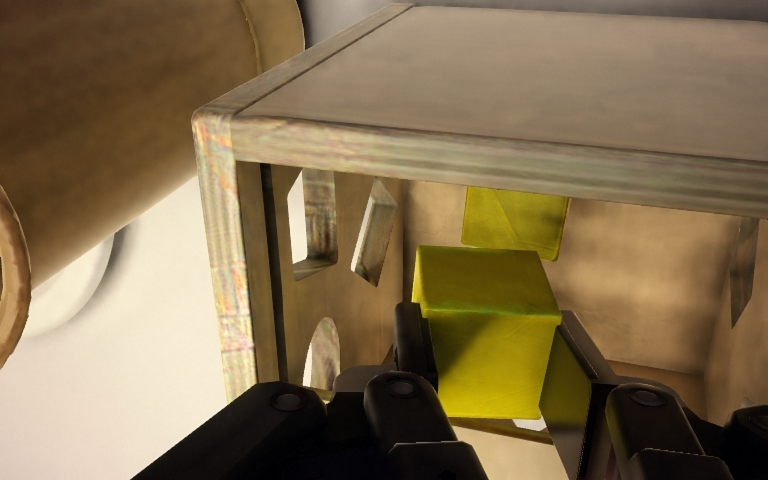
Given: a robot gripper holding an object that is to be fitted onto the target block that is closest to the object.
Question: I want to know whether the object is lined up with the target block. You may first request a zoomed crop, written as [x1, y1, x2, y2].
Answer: [390, 90, 740, 440]
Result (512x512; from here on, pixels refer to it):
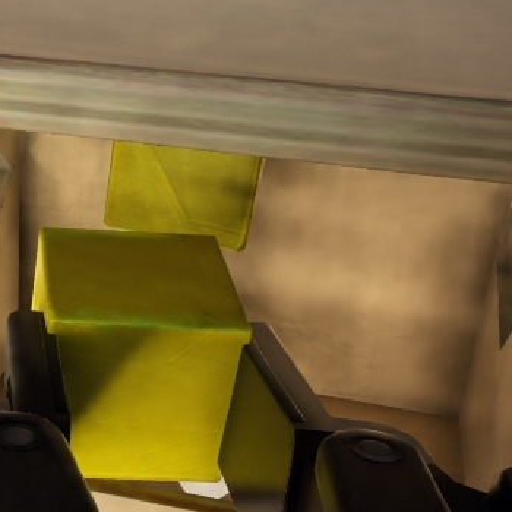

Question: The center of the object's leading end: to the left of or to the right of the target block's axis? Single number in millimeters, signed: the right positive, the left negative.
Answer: -2.1

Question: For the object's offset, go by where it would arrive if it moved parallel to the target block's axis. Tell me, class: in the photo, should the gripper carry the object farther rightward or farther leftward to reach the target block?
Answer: It should carry it farther rightward.

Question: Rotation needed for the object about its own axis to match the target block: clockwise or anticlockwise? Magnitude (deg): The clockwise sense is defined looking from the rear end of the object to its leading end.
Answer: Anticlockwise, 1 degree

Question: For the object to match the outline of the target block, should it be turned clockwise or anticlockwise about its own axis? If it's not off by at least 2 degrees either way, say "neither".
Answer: neither

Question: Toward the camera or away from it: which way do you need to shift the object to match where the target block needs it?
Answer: Toward

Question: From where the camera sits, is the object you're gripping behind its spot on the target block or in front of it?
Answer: Behind

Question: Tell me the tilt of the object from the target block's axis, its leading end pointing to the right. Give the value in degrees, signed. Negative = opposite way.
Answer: -18
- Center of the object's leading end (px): (117, 303)
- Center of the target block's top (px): (181, 177)
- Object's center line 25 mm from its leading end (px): (136, 394)
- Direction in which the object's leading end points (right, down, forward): [-0.01, -0.48, 0.88]
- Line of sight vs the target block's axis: 25 degrees
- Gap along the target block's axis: 39.4 mm
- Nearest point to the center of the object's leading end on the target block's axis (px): (144, 270)
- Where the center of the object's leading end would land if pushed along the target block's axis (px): (158, 206)
